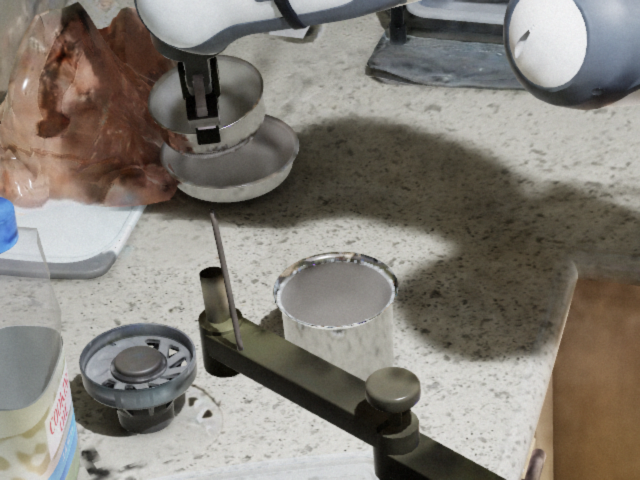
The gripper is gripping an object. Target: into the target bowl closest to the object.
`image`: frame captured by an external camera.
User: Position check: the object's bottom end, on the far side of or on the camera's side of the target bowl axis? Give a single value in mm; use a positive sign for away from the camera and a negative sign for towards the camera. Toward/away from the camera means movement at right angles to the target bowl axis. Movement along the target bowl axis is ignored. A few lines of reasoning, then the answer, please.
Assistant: Lower end at (214, 126), target bowl at (229, 147)
Gap along the axis ≈ 18.4 mm
Pushed straight in, it lands at (216, 142)
Its miss has a component of 6.5 px away from the camera
Scale that way ≈ 0.57 px/mm
Offset = 6.5 / 0.57 = 11.4 mm
Answer: 11.4

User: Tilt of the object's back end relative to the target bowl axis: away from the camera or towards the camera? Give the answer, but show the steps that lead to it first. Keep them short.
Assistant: Lower end at (214, 126)
10 mm back along its center line: (212, 118)
If it were straight, that would be at (213, 117)
The difference has a component of 0.8 px towards the camera
At about 0.56 px/mm, that's 0.8 / 0.56 = 1.4 mm
Its back end leans asin(1.4 / 10) = 8° that way, so its lower end points away from the camera
Answer: Towards
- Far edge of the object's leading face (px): (210, 96)
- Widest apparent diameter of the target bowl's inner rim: 133 px
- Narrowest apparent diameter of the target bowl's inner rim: 72 px
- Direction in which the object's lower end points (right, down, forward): [0.17, 0.70, 0.69]
